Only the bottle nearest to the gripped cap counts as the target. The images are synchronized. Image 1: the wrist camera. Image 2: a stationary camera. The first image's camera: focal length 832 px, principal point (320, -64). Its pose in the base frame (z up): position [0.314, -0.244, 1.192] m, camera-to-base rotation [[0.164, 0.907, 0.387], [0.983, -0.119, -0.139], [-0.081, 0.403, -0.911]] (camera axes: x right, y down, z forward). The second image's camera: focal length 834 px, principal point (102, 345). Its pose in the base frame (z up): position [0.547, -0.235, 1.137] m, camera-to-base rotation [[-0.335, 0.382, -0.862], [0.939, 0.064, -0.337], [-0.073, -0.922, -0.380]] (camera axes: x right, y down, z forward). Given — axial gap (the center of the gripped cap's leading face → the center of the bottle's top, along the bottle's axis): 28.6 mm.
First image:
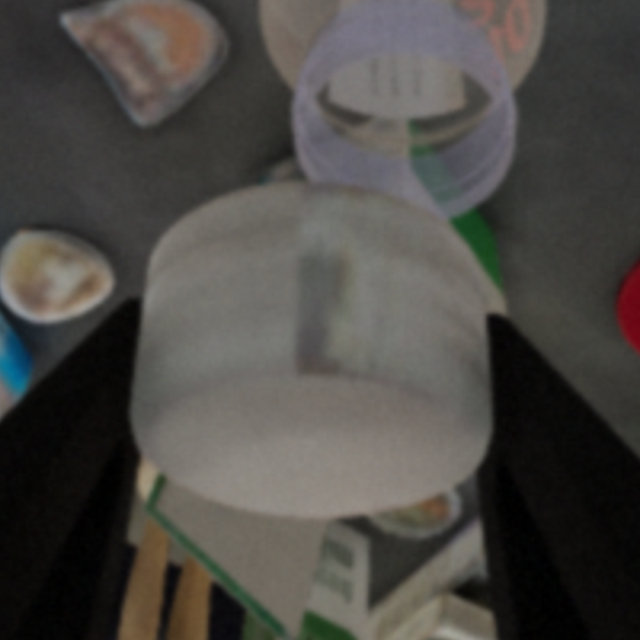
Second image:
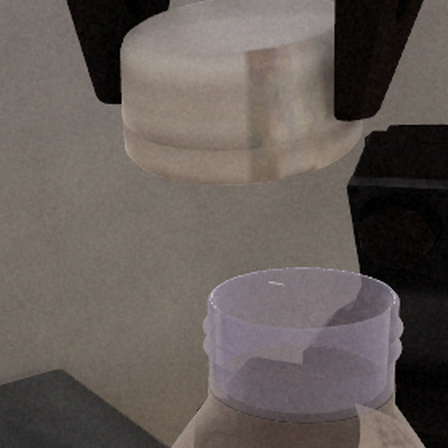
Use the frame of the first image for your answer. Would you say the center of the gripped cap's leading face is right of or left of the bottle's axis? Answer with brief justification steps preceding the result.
Leading end at (315, 279), bottle at (403, 143)
Gap along the axis ≈ 28.6 mm
Pushed straight on, it lands at (330, 139)
Its miss has a component of 72.7 px left
Scale that way ≈ 6.32 px/mm
Offset = 72.7 / 6.32 = 11.5 mm
=> left

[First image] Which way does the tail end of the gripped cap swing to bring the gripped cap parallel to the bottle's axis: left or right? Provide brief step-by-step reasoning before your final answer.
Leading end at (315, 279)
20 mm back along its center line: (310, 449)
If it were straight, that would be at (299, 426)
The difference has a component of 10.9 px right
At about 9.32 px/mm, that's 10.9 / 9.32 = 1.2 mm
Its tail end leans asin(1.2 / 20) = 3° that way, so its leading end points left
=> left

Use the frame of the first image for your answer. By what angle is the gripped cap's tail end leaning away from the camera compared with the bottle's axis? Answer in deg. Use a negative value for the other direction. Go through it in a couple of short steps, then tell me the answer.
Leading end at (315, 279)
20 mm back along its center line: (310, 449)
If it were straight, that would be at (299, 426)
The difference has a component of 26.3 px away from the camera
At about 6.24 px/mm, that's 26.3 / 6.24 = 4.2 mm
Its tail end leans asin(4.2 / 20) = 12° that way, so its leading end points toward the camera
=> 12
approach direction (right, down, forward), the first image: [0.08, -0.40, 0.91]
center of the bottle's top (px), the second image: (301, 295)
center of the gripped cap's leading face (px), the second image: (240, 139)
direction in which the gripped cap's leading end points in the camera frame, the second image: [0.13, 0.82, 0.56]
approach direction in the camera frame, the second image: [0.07, 0.92, 0.38]
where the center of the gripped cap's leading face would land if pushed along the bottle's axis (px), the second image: (242, 289)

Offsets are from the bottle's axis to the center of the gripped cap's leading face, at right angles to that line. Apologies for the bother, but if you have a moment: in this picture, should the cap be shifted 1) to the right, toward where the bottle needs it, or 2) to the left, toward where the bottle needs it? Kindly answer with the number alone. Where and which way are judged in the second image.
1

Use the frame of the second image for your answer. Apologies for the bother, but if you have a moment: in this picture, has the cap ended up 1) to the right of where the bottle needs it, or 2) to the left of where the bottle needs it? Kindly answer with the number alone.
2
